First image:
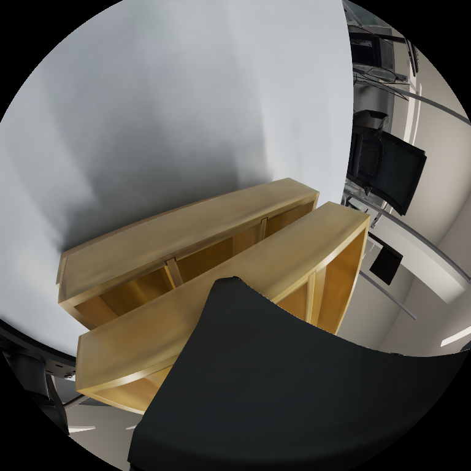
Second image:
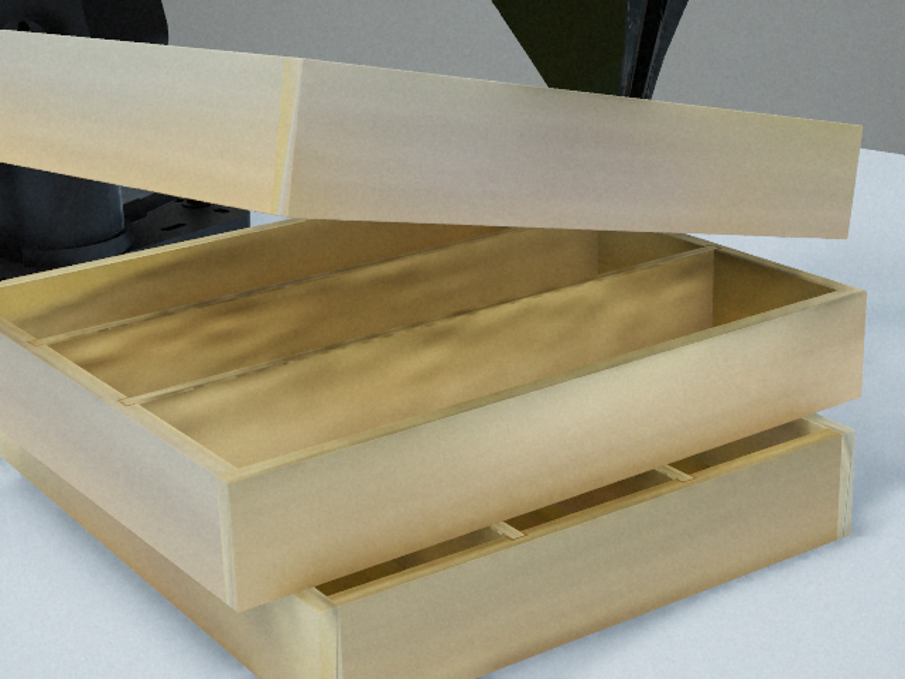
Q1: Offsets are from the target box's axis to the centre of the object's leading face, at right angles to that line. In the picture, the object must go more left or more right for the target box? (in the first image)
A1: More left

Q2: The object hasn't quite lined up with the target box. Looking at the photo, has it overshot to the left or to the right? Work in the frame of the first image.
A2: It has overshot to the right.

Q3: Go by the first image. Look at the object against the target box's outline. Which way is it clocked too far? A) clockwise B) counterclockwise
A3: B

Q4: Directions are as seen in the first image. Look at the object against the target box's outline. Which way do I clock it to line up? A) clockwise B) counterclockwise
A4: A

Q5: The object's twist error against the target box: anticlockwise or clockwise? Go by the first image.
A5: The twist error is anticlockwise.

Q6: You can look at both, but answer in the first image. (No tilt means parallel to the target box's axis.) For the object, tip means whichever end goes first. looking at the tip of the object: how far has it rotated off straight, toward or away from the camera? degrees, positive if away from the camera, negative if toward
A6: +14°

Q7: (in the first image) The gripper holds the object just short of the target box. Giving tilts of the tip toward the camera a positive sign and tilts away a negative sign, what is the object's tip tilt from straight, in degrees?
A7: -14°

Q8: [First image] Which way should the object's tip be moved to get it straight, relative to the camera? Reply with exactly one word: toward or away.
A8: toward

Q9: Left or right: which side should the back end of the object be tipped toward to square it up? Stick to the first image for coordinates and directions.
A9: Right

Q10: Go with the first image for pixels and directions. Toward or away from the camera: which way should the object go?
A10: Toward the camera

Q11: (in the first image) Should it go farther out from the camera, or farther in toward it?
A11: Farther in toward the camera, 10.6 mm.
